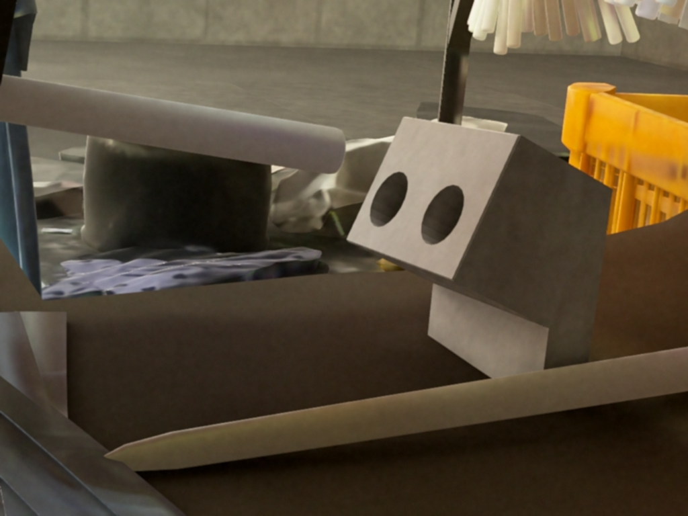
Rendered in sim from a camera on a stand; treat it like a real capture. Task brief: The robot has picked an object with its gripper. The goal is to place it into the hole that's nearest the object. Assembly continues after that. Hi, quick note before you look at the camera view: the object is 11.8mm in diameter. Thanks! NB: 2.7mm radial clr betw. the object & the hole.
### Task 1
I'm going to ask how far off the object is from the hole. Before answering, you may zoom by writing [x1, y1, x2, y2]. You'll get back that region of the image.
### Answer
[170, 0, 540, 370]
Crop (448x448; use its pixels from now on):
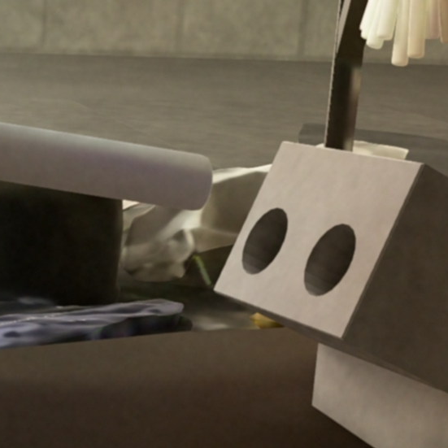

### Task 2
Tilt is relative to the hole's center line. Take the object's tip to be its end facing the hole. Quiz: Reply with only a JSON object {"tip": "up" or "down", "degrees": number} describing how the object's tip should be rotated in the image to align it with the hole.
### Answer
{"tip": "down", "degrees": 18.0}

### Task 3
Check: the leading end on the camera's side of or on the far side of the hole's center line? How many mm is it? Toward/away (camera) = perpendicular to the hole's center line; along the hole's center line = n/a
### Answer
far side, 1.3 mm

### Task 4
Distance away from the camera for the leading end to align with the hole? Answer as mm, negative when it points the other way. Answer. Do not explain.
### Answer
-1.3

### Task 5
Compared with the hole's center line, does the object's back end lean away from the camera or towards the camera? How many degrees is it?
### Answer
away, 7.9°

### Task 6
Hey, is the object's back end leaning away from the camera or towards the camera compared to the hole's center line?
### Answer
away

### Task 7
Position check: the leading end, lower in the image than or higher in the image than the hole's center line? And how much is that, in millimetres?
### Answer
higher, 2.0 mm

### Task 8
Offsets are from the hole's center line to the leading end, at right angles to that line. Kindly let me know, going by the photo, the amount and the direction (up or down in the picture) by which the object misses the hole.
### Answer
Up, 2.0 mm
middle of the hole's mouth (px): (329, 259)
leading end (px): (206, 184)
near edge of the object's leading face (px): (213, 189)
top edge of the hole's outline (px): (348, 224)
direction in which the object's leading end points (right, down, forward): [0.94, 0.13, 0.30]
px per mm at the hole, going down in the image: 4.6
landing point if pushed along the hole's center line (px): (330, 250)
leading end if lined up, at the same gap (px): (204, 194)
